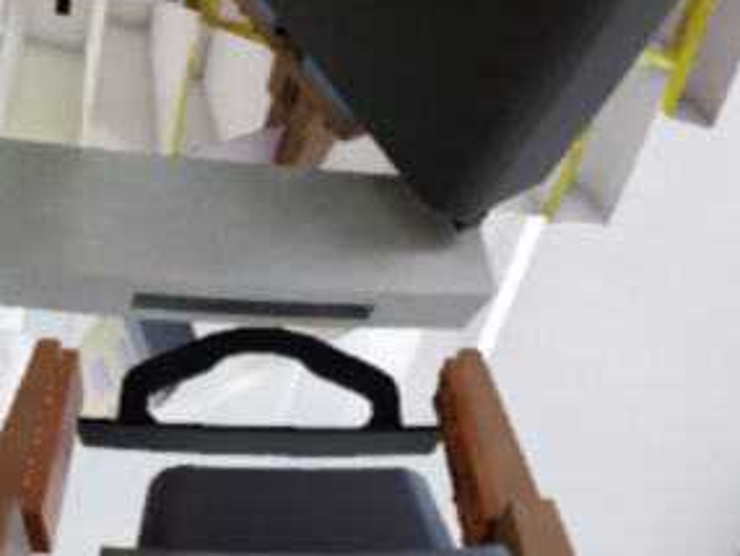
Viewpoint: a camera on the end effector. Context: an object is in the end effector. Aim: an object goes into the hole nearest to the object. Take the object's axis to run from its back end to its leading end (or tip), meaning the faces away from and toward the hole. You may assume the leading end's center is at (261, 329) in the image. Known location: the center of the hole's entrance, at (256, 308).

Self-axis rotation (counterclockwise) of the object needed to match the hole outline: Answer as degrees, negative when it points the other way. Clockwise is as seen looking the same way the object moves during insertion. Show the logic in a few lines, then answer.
Across its leading end, its midline runs from (213, 327) to (308, 330)
Matched to the hole, that would run from (214, 322) to (307, 335)
So it's rolled about 11° counterclockwise
Answer: -11

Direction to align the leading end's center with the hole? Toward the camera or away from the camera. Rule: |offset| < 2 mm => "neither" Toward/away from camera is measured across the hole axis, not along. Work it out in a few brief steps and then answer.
Leading end at (261, 329), hole at (256, 308)
Gap along the axis ≈ 17.3 mm
Pushed straight in, it lands at (254, 252)
Its miss has a component of 55.2 px toward the camera
Scale that way ≈ 2.31 px/mm
Offset = 55.2 / 2.31 = 23.9 mm
Answer: away

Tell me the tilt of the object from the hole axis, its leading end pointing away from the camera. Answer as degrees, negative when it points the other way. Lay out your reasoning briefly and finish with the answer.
Leading end at (261, 329)
20 mm back along its center line: (260, 421)
If it were straight, that would be at (269, 426)
The difference has a component of 5.0 px toward the camera
At about 1.89 px/mm, that's 5.0 / 1.89 = 2.6 mm
Its back end leans asin(2.6 / 20) = 7° that way, so its leading end points away from the camera
Answer: 7
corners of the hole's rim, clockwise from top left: (134, 292), (378, 304), (367, 319), (130, 308)
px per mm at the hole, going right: 4.5
